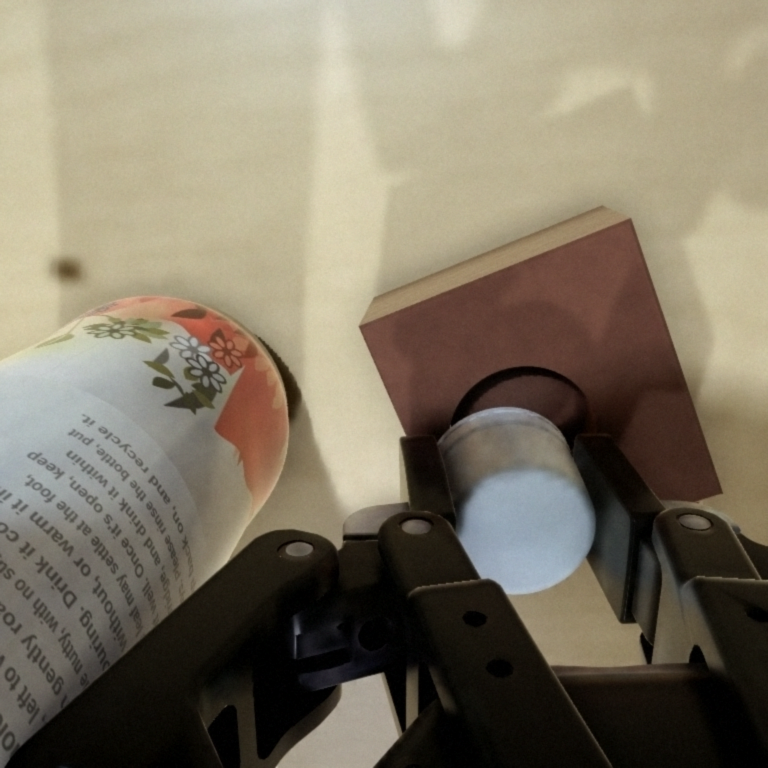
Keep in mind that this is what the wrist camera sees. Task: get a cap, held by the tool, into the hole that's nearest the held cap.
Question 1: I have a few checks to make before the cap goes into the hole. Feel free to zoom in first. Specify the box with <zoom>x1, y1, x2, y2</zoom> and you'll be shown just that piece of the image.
<zoom>330, 230, 700, 600</zoom>
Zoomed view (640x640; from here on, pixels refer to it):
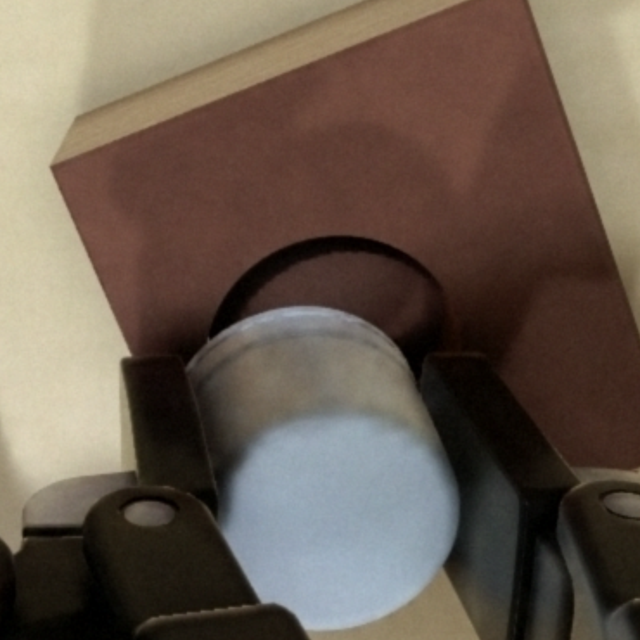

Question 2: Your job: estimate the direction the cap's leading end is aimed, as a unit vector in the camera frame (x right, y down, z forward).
[-0.03, -0.39, 0.92]

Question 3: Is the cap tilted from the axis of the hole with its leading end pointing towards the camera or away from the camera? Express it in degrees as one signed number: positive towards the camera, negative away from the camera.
7.2

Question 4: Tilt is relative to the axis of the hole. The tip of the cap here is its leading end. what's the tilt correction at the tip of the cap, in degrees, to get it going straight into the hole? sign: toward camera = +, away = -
-7.2°

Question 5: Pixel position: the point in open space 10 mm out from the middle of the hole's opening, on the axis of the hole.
(338, 383)

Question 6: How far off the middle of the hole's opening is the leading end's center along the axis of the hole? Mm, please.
6.9 mm

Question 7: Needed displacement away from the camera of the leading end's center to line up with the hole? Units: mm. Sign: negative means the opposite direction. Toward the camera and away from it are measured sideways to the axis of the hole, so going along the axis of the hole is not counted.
-4.7

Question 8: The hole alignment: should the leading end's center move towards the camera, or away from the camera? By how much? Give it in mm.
towards, 4.7 mm

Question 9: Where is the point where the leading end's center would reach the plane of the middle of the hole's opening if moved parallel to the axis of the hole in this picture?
(288, 396)

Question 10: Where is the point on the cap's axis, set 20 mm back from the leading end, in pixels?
(320, 504)

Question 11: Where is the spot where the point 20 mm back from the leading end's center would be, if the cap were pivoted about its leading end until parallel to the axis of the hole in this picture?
(300, 487)

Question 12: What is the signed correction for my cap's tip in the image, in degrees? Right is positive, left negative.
5.5°

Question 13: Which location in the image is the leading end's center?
(291, 416)

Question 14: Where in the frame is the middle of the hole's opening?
(332, 354)
